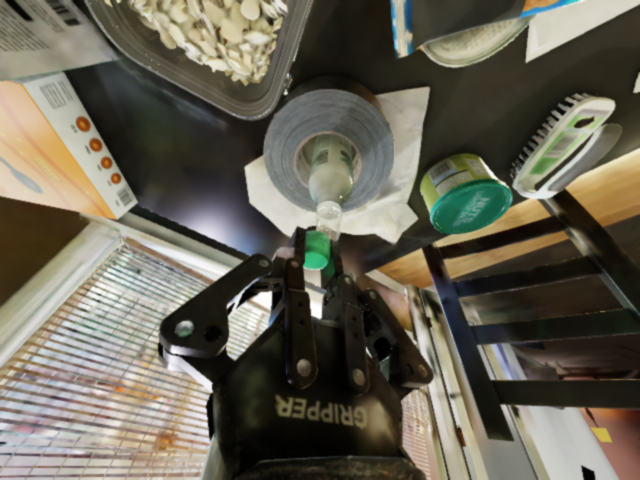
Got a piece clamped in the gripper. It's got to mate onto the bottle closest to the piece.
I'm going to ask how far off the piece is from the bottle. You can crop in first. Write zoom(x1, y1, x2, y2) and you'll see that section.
zoom(280, 200, 380, 300)
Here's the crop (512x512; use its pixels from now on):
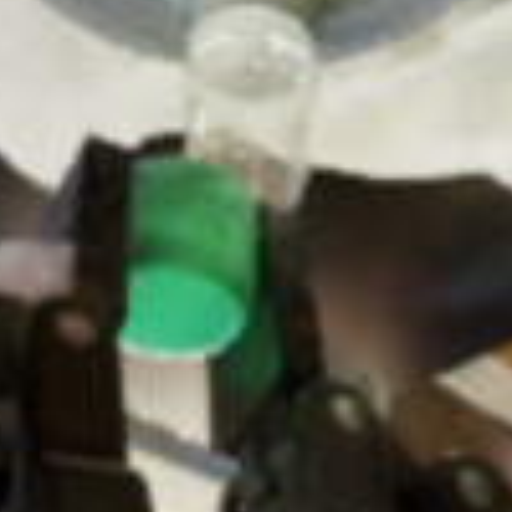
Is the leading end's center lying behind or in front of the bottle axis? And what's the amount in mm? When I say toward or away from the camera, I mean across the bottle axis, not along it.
behind, 3.3 mm
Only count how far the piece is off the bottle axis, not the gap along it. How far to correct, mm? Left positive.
-10.2 mm
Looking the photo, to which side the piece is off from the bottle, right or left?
Left
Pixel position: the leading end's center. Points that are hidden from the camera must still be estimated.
[178, 208]
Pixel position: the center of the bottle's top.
[243, 179]
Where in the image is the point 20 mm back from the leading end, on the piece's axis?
[166, 311]
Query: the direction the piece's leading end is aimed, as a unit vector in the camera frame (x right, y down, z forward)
[0.07, -0.77, 0.64]
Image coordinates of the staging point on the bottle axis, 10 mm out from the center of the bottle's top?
[240, 227]
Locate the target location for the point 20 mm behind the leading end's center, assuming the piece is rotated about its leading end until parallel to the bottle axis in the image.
[166, 311]
